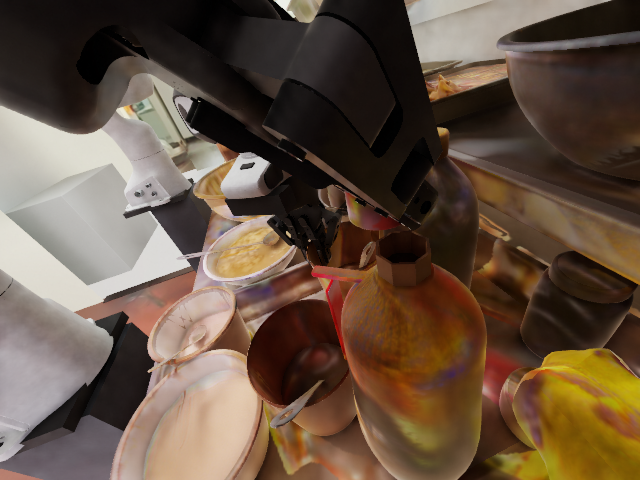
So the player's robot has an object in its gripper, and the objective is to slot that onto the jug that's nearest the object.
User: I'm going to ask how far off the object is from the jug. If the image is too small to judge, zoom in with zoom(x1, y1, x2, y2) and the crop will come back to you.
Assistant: zoom(300, 150, 460, 310)
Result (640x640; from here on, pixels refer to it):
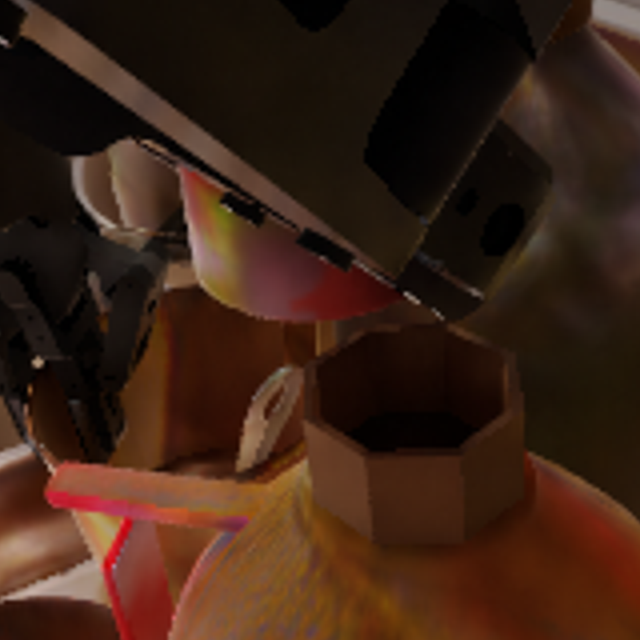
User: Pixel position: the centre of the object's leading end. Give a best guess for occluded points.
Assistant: [319, 254]
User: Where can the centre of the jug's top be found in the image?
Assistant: [408, 385]
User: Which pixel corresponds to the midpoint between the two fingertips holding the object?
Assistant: [353, 177]
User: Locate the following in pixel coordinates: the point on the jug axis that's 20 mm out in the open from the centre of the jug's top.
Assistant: [400, 263]
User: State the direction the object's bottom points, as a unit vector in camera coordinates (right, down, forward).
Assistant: [0.20, 0.79, 0.58]
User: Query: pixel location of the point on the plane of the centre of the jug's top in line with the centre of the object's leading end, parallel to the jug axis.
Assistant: [328, 326]
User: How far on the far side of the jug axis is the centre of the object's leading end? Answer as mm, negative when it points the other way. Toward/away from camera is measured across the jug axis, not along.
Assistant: 15.3
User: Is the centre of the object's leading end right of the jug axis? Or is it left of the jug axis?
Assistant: left
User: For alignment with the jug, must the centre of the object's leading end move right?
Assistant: yes
